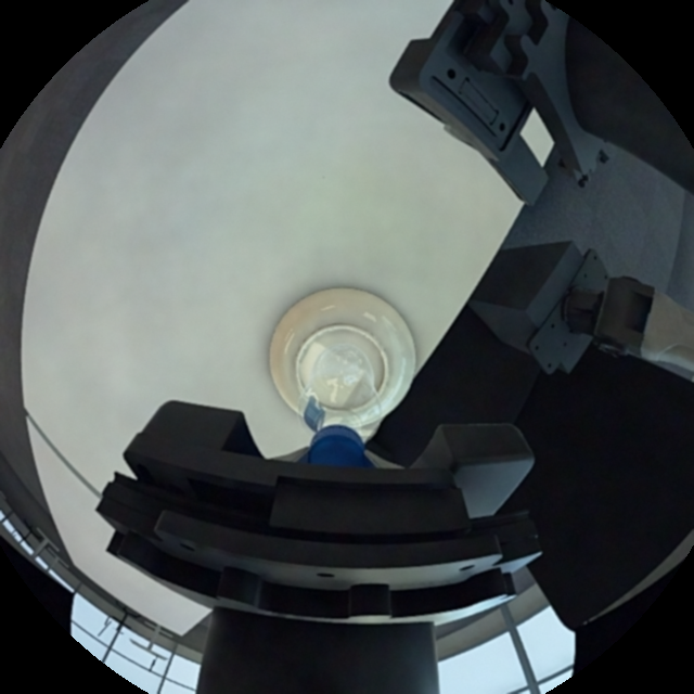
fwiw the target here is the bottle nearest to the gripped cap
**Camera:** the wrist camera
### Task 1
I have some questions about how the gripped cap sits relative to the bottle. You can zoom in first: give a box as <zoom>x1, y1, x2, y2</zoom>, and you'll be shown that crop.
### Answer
<zoom>290, 390, 400, 500</zoom>
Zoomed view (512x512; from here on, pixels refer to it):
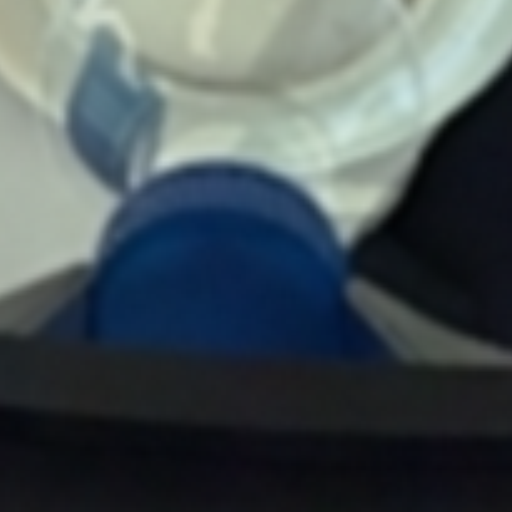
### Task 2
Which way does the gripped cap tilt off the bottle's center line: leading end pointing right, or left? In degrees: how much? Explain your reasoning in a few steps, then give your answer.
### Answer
Leading end at (220, 273)
10 mm back along its center line: (216, 310)
If it were straight, that would be at (217, 320)
The difference has a component of 1.1 px left
At about 8.37 px/mm, that's 1.1 / 8.37 = 0.1 mm
Its back end leans asin(0.1 / 10) = 1° that way, so its leading end points right
Final answer: 1 degree right
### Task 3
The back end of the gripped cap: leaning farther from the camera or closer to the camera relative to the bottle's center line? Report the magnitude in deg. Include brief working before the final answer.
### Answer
If it were straight, the gripped cap would be seen about 35° from end-on
It's seen about 27° from end-on
Its back end leans 35 - 27 = 8° closer to the camera, so its leading end points farther from the camera
Final answer: 8 degrees closer
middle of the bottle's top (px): (220, 239)
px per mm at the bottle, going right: 7.4
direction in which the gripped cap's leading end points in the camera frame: [0.01, -0.10, 1.00]
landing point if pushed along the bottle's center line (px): (223, 226)
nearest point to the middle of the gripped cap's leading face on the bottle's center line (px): (217, 287)
